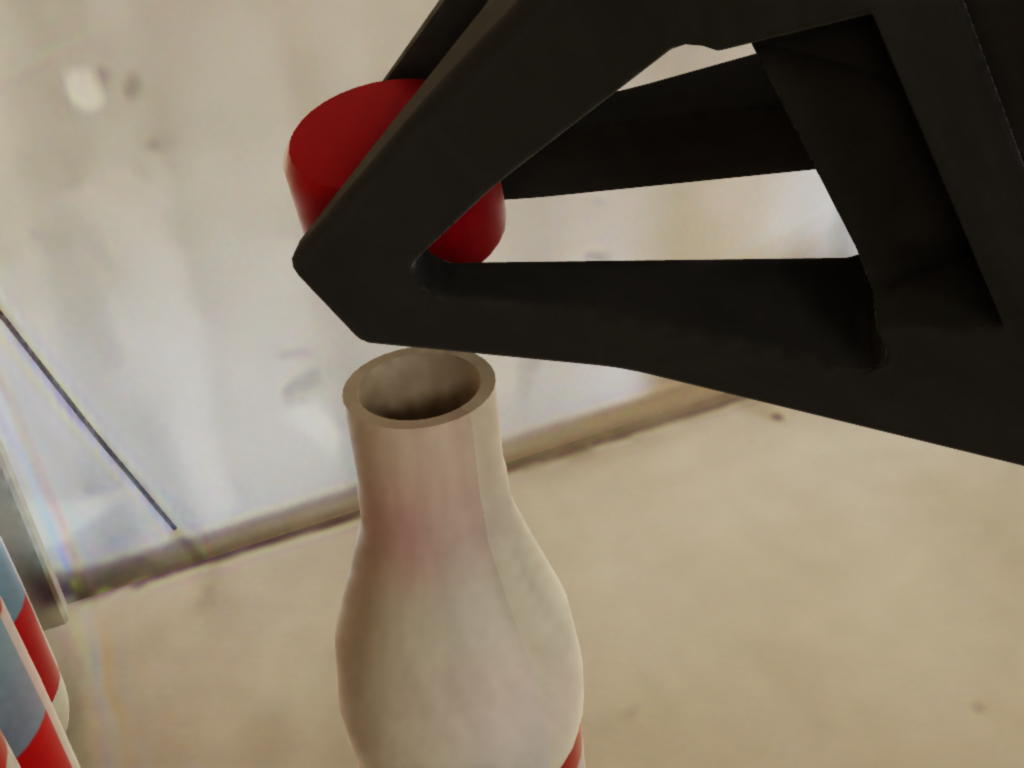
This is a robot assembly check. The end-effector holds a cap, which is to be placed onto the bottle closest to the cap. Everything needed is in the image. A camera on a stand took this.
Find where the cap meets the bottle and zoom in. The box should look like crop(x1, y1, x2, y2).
crop(100, 50, 650, 600)
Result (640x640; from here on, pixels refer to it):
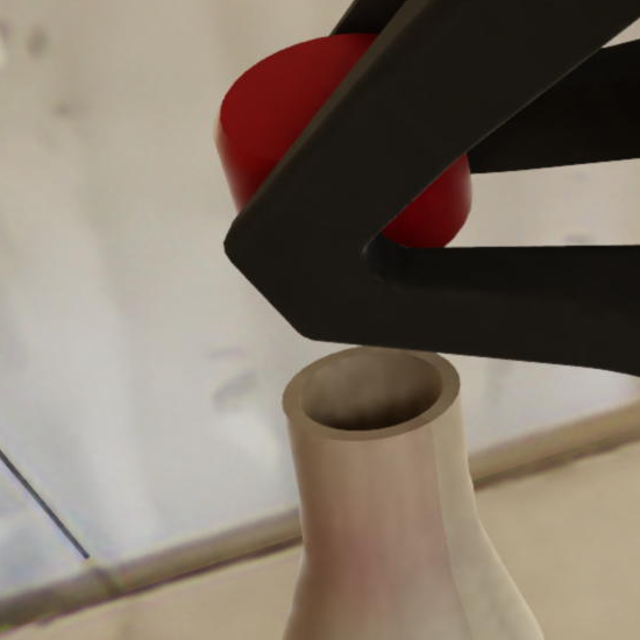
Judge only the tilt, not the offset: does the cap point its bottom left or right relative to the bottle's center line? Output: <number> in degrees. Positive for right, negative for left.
+5
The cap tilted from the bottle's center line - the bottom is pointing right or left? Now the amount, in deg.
right, 5°
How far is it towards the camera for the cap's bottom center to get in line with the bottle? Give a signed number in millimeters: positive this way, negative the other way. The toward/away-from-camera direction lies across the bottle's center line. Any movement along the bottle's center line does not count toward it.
-0.6
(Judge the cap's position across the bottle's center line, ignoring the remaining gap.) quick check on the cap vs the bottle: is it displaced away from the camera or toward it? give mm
toward the camera, 0.6 mm
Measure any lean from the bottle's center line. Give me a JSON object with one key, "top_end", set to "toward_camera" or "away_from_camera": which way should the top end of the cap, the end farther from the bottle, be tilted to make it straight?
{"top_end": "away_from_camera"}
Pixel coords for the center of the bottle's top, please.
(371, 389)
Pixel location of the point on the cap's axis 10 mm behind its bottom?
(338, 130)
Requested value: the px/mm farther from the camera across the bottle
4.5
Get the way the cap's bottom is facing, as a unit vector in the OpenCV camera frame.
[0.13, 0.68, 0.72]
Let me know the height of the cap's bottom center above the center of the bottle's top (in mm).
23.5 mm
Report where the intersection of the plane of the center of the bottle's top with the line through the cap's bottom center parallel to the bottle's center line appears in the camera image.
(383, 390)
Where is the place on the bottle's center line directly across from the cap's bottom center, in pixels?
(345, 206)
